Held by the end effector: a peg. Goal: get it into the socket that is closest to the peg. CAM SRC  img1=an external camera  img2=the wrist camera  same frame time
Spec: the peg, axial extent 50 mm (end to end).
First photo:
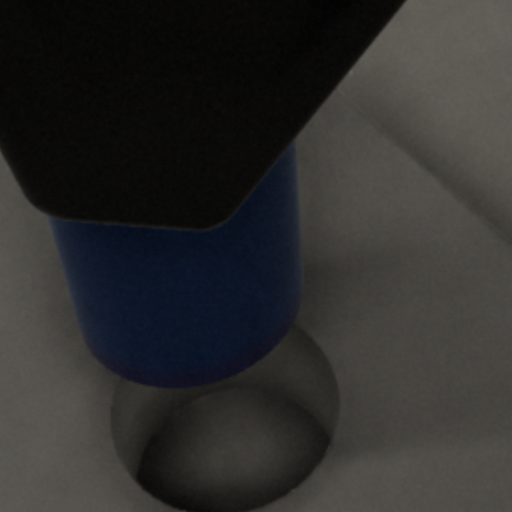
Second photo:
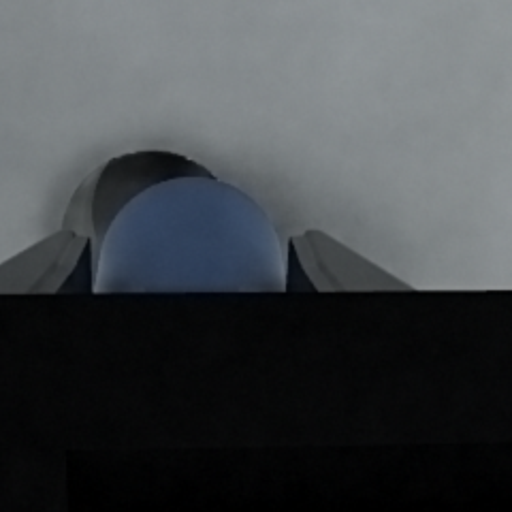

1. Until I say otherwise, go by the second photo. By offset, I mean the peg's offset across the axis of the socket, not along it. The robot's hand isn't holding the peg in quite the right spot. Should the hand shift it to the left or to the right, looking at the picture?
It should shift it to the left.
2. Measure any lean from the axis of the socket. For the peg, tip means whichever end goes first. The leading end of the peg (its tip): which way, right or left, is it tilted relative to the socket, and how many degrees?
Left, 8°
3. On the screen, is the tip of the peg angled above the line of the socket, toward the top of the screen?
Yes
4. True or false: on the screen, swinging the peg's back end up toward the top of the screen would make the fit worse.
False
